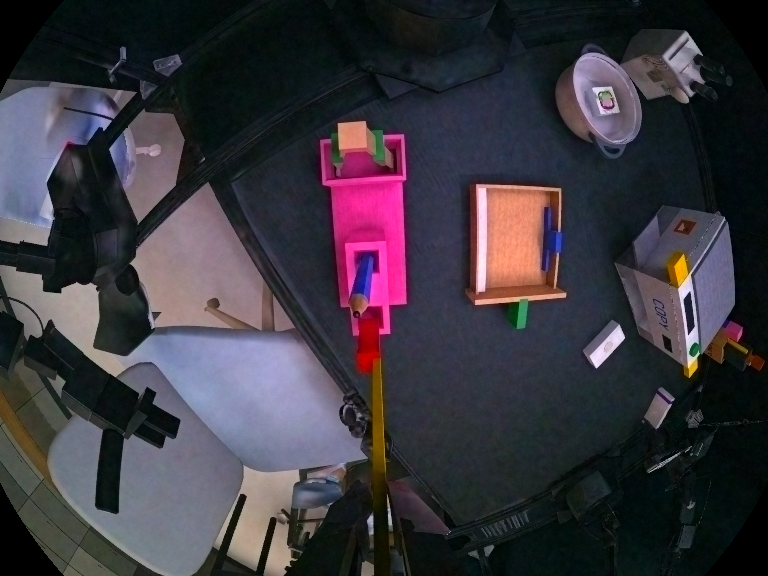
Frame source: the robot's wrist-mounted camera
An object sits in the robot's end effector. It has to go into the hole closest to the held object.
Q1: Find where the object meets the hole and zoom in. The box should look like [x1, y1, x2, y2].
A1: [310, 270, 410, 370]
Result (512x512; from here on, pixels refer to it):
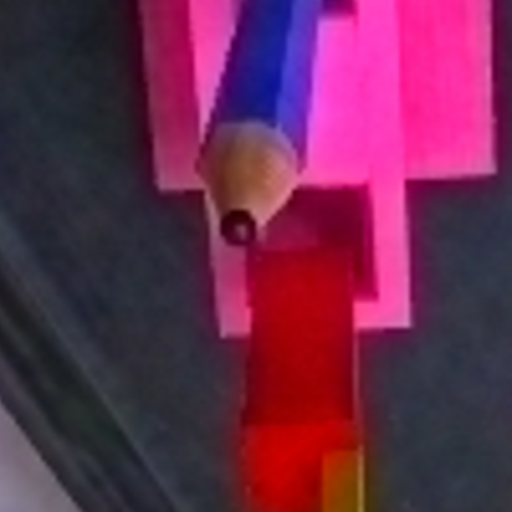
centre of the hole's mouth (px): (308, 244)
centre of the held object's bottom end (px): (307, 290)
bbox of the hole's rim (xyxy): [240, 181, 375, 304]
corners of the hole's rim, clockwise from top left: (240, 188), (369, 181), (375, 298), (250, 304)
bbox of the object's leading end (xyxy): [258, 245, 355, 333]
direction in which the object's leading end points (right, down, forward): [-0.03, -0.28, 0.96]
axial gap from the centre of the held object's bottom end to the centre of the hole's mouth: 11.6 mm
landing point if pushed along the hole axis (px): (309, 261)
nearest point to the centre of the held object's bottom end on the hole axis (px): (306, 272)
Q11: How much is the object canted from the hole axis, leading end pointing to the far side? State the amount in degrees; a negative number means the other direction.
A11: 1
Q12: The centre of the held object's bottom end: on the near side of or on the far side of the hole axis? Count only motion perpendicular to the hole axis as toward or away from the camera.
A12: far side
